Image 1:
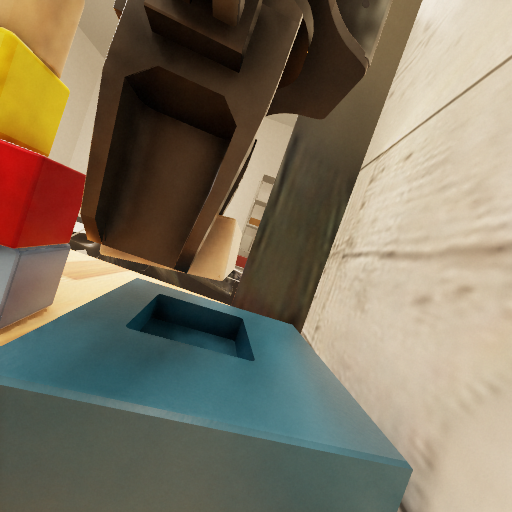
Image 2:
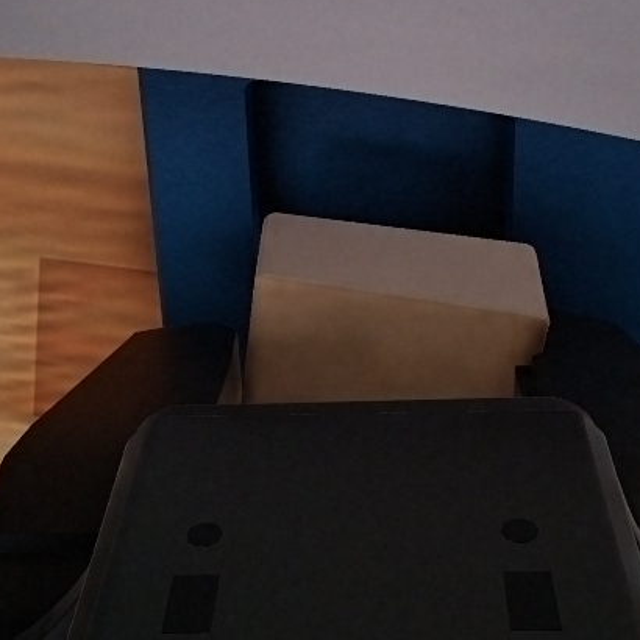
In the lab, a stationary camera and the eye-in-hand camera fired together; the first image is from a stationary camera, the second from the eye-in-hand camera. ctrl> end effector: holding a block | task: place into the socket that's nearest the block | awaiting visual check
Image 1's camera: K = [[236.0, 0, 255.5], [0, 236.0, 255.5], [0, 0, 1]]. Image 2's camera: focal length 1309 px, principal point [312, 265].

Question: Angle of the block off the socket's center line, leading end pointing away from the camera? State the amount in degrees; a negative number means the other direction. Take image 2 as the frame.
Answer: -7

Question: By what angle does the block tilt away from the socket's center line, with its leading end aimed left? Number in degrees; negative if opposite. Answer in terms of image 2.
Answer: -1

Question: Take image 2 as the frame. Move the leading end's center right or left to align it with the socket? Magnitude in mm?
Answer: 1 mm right

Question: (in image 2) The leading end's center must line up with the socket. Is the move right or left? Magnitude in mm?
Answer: 1 mm right

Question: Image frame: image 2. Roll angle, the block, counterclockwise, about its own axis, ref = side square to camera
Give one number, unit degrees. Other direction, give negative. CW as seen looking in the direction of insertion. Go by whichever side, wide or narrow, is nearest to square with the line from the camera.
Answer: -9

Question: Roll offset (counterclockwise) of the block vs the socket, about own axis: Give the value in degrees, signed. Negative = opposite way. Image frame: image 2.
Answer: -9

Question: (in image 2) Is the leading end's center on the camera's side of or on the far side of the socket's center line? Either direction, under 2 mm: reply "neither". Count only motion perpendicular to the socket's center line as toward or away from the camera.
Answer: far side

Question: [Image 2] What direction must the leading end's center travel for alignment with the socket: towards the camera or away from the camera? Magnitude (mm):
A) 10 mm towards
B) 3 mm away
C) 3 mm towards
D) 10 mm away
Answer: A

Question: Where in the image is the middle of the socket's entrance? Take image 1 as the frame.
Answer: [198, 321]

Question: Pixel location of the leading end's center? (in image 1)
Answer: [180, 263]

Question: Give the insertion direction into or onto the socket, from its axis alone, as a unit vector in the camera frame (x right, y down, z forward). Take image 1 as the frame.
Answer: [-0.33, 0.94, 0.02]

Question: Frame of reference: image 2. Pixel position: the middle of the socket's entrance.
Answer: [381, 202]

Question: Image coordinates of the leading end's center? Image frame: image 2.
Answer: [381, 336]

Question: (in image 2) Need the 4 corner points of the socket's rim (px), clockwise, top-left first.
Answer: [243, 81], [516, 73], [510, 316], [258, 321]

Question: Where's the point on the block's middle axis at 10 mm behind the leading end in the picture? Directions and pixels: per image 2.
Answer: [382, 389]

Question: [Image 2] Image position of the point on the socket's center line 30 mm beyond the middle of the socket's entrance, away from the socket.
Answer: [385, 315]

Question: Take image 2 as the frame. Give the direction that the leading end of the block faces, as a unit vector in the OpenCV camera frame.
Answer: [0.04, -0.52, 0.85]

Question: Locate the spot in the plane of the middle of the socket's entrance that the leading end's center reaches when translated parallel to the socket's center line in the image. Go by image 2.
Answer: [380, 281]

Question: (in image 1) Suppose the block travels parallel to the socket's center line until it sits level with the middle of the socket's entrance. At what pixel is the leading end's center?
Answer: [164, 311]

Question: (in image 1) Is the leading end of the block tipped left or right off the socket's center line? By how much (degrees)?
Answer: 7 degrees right
